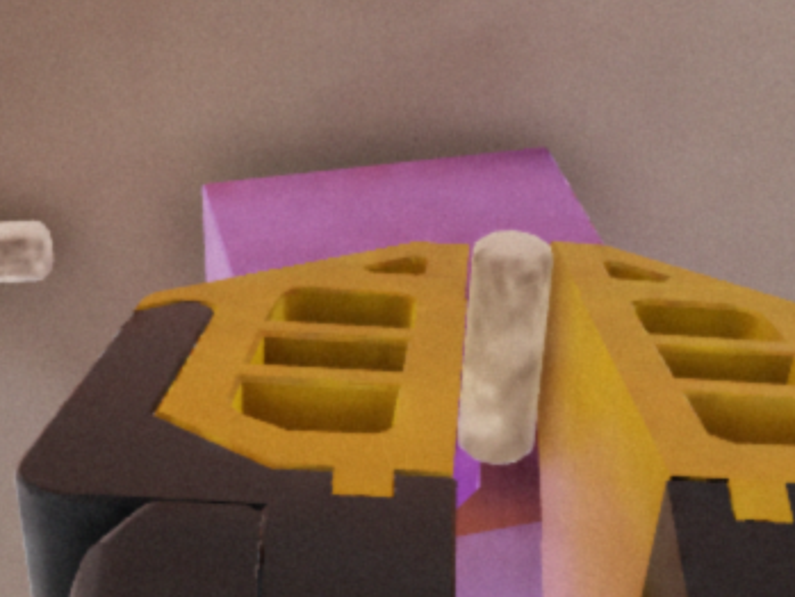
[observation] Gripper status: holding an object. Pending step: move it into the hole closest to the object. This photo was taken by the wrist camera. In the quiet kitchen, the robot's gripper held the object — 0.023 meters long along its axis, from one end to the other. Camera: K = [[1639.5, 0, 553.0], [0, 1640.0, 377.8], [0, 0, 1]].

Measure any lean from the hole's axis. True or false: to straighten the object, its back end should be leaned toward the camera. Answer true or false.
true
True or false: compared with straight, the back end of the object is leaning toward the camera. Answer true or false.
false
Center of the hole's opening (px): (421, 470)
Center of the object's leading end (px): (494, 449)
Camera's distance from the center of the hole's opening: 17.0 cm
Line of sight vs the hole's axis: 45°
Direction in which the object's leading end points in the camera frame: [-0.10, 0.87, 0.49]
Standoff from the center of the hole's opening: 4.4 mm
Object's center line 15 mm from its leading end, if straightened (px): (506, 335)
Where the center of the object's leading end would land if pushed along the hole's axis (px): (491, 479)
